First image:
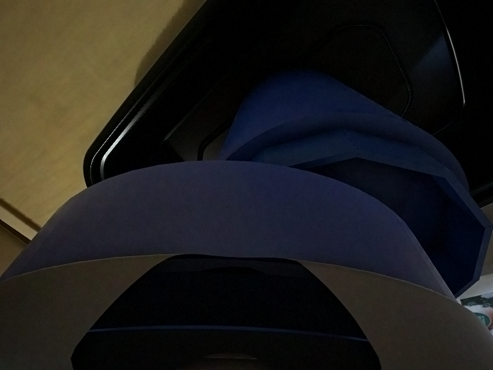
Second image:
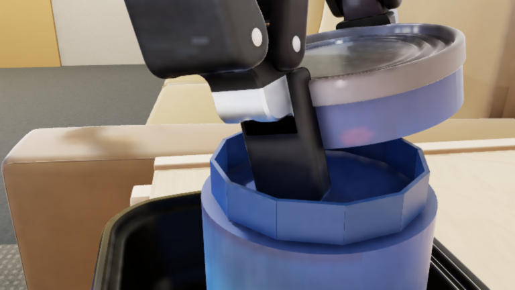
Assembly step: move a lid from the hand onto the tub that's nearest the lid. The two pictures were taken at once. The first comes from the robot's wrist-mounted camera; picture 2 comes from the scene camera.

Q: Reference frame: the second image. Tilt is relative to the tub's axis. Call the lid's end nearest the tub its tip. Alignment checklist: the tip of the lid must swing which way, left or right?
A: left
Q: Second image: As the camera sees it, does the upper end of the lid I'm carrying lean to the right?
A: No
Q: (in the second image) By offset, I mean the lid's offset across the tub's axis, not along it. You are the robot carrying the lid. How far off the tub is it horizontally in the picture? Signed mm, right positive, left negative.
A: +8.4 mm
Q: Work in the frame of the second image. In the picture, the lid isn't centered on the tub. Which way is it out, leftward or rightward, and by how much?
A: Rightward, 8.4 mm
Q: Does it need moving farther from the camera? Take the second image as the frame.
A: No.
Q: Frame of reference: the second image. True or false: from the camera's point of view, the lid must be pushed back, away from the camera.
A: False
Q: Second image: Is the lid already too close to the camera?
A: No
